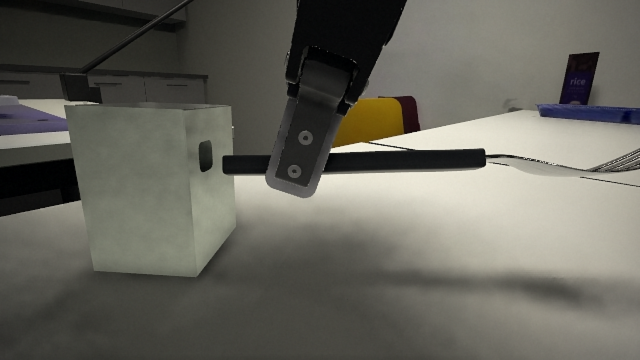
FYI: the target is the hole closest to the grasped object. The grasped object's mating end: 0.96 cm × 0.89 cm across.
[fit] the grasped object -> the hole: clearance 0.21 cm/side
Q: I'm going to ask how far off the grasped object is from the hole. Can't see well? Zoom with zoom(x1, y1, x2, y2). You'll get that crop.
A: zoom(190, 120, 290, 220)
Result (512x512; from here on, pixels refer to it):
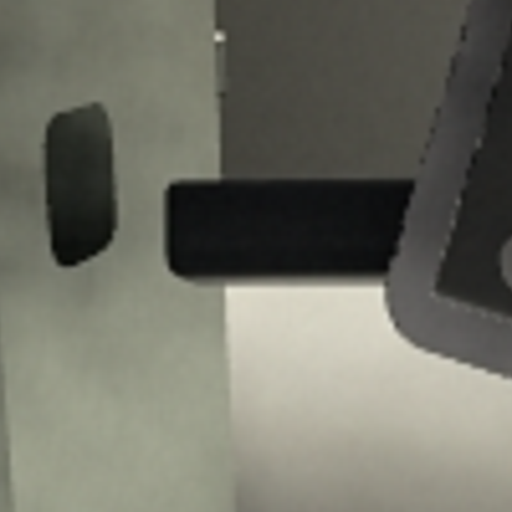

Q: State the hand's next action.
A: Tilt the grasped object's back end 4° toward the bottom of the picture, pivoting on its leading end. Twist it 21° anticlockwise, as seen from its back end. Shift the grasped object 3.9 mm toward the top of the picture and 5.6 mm toward the viewer. Then guide it straight in.

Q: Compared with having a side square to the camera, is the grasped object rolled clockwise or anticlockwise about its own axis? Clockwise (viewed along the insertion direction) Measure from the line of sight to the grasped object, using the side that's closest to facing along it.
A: clockwise
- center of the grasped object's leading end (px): (179, 234)
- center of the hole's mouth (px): (82, 184)
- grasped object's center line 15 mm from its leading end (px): (348, 230)
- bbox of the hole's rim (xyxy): [43, 102, 116, 267]
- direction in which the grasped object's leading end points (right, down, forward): [-1.00, 0.02, 0.05]
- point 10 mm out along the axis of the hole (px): (199, 190)
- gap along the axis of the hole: 6.4 mm
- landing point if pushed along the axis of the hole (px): (107, 231)
